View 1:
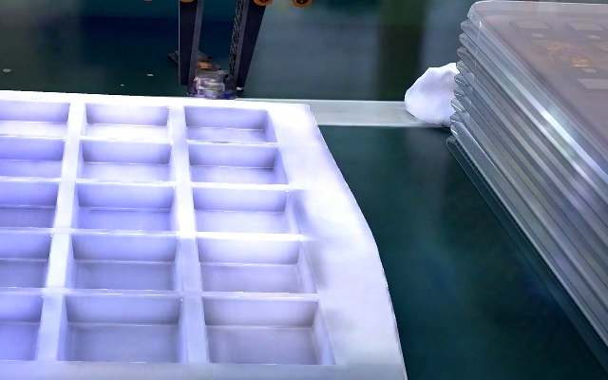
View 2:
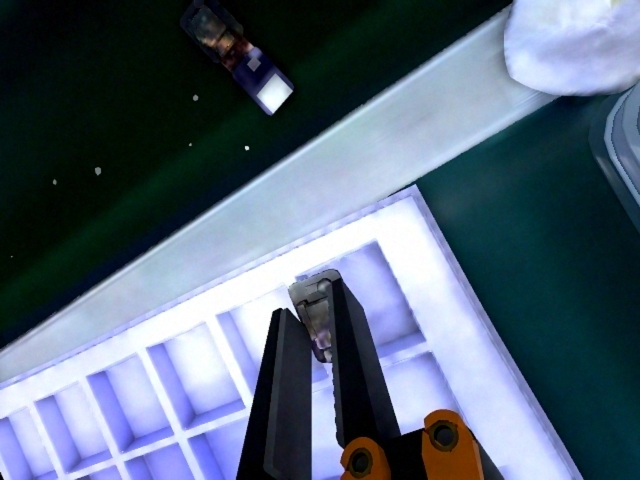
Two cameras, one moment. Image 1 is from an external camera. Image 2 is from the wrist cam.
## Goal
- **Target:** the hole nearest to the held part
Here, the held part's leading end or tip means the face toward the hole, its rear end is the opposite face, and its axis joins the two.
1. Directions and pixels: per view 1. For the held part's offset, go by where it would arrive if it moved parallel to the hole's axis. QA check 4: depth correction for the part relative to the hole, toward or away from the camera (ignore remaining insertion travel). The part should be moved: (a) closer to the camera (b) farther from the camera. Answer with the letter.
a
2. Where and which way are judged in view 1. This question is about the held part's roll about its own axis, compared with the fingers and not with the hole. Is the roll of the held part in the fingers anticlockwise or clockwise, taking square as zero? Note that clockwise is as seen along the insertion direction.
clockwise
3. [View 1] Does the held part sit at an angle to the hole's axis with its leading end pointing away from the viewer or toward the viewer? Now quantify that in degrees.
away, 1 degree
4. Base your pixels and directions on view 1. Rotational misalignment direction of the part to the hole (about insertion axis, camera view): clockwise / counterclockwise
clockwise
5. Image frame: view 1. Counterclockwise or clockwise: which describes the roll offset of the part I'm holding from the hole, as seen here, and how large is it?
Clockwise, 4°.
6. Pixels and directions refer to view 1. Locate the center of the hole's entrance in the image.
(228, 123)
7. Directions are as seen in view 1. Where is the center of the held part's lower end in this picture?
(212, 86)
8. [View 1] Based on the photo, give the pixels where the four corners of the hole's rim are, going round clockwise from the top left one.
(183, 105), (268, 108), (277, 142), (186, 138)
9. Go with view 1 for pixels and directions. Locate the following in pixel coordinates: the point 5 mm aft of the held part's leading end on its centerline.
(212, 77)
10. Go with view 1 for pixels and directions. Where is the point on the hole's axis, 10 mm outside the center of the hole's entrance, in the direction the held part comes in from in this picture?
(230, 105)
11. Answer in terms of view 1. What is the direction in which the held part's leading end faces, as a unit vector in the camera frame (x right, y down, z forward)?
[-0.09, 0.92, 0.39]
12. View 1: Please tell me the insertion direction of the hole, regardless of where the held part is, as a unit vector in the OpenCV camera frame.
[-0.07, 0.93, 0.36]
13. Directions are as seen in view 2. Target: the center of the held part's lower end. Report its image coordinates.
(328, 316)
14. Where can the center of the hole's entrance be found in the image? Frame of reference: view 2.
(357, 307)
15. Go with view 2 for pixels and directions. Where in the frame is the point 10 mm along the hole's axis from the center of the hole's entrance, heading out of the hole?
(354, 313)
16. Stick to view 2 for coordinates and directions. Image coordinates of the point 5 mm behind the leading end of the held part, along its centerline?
(325, 319)
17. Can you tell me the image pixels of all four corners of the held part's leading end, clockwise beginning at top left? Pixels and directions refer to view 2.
(286, 285), (337, 265), (371, 347), (319, 364)
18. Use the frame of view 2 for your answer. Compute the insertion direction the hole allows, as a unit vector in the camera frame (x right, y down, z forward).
[0.25, -0.08, 0.96]
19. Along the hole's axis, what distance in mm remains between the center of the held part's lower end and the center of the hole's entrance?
19 mm
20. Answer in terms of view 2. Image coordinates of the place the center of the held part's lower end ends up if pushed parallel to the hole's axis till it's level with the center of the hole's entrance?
(336, 305)
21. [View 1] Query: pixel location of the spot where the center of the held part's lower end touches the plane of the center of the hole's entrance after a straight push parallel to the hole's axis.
(210, 119)
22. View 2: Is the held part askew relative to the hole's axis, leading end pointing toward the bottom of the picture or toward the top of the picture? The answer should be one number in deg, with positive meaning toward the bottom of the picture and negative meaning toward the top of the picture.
-1
